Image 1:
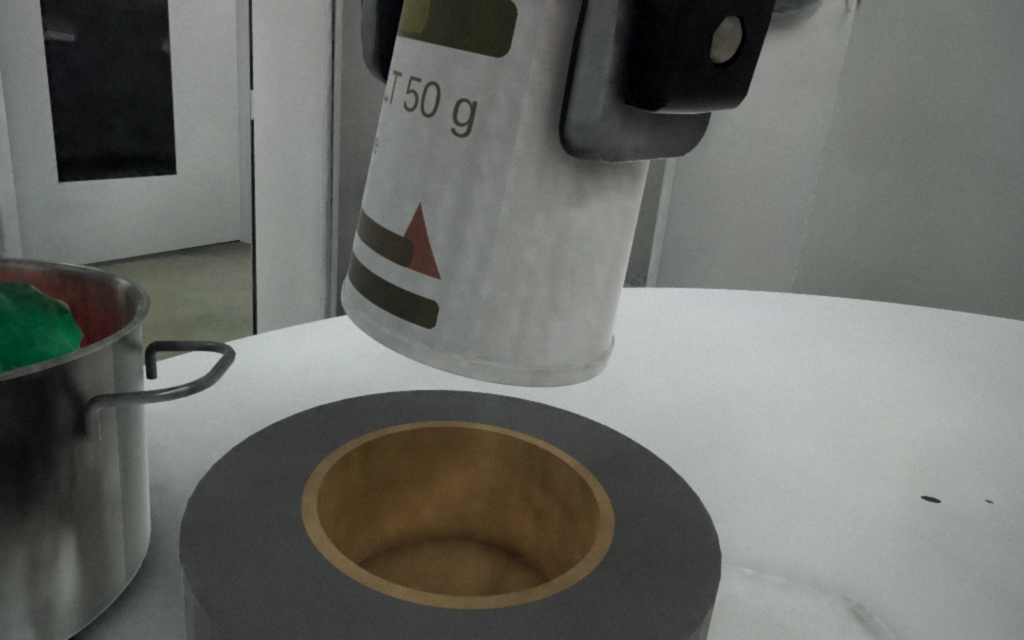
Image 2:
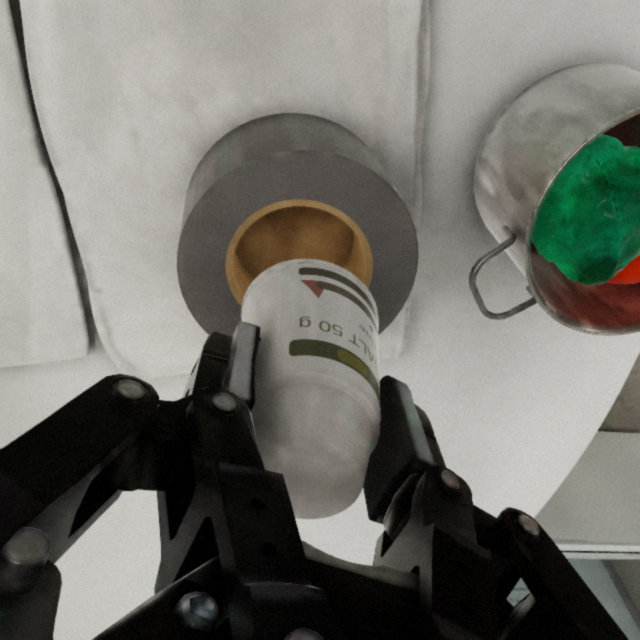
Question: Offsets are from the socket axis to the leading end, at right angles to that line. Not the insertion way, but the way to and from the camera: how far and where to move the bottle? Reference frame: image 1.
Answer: 1.0 mm closer to the camera

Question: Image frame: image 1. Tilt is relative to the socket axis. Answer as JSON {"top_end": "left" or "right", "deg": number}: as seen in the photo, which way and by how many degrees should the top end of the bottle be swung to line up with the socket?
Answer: {"top_end": "left", "deg": 8}

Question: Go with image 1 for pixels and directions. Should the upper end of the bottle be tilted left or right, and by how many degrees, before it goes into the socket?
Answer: Left, 8 degrees

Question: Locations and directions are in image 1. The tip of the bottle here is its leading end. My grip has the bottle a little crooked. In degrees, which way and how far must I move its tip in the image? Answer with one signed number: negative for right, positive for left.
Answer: -8°
